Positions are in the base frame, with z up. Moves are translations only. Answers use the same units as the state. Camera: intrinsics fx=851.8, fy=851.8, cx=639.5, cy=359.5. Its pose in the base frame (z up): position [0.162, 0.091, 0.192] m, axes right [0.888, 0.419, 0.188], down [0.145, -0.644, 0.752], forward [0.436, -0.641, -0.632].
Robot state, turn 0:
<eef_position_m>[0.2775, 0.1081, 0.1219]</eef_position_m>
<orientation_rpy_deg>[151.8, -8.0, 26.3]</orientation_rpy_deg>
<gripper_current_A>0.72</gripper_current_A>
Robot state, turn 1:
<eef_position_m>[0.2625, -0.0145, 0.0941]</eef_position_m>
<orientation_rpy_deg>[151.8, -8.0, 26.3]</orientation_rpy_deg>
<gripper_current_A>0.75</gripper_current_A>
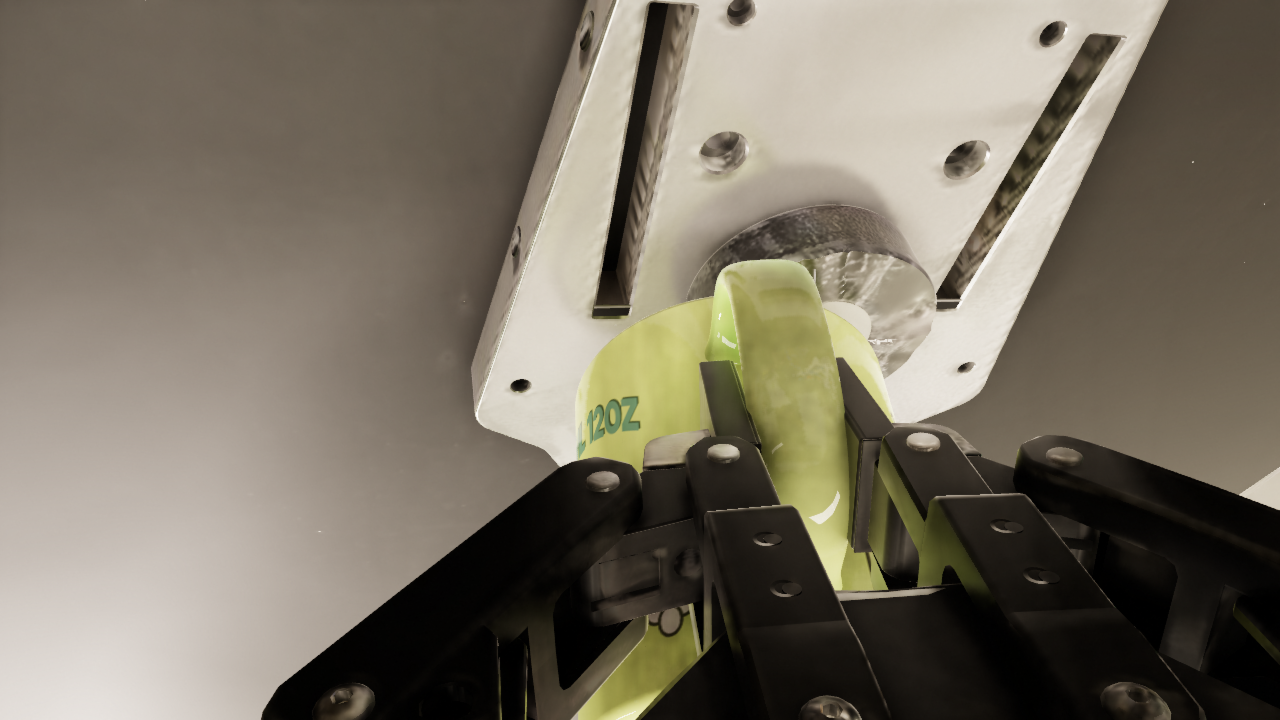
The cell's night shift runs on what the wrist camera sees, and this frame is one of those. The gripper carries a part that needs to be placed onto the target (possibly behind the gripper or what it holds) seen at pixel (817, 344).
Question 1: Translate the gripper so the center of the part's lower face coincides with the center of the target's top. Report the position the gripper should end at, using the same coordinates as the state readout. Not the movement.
[0.2870, 0.0033, 0.0828]
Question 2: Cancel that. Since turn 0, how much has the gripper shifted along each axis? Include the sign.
[-0.0150, -0.1226, -0.0278]
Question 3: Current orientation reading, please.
[151.8, -8.0, 26.3]
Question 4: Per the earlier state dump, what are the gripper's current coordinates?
[0.2625, -0.0145, 0.0941]
